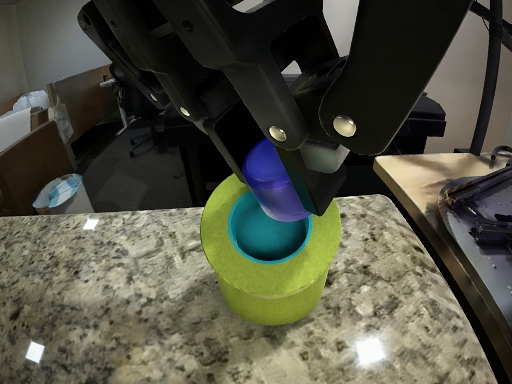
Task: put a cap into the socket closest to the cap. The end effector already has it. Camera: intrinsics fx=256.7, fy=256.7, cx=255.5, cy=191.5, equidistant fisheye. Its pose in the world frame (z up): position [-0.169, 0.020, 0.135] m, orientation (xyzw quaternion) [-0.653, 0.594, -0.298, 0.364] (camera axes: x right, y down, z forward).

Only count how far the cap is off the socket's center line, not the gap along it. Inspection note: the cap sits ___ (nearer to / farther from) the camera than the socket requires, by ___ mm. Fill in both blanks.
Farther from, 11.1 mm
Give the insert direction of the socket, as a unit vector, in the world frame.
[0.47, 0.00, -0.88]
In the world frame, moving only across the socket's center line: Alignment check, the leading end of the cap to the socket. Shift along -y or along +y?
+y
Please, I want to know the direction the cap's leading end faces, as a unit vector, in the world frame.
[0.30, -0.31, -0.90]
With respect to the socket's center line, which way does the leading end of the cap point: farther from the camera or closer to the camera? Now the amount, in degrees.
10.7 deg closer
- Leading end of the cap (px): (293, 191)
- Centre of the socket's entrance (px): (269, 222)
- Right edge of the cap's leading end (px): (327, 184)
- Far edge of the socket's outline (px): (269, 187)
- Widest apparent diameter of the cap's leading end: 70 px
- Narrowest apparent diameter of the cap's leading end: 53 px
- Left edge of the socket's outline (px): (230, 222)
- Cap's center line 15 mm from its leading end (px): (282, 169)
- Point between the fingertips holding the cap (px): (290, 180)
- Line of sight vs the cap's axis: 40.6 deg
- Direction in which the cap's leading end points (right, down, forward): [0.38, 0.59, 0.71]
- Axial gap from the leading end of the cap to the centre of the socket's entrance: 8.0 mm
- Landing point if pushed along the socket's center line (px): (292, 199)
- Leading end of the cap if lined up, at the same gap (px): (268, 215)
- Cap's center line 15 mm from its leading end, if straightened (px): (294, 173)
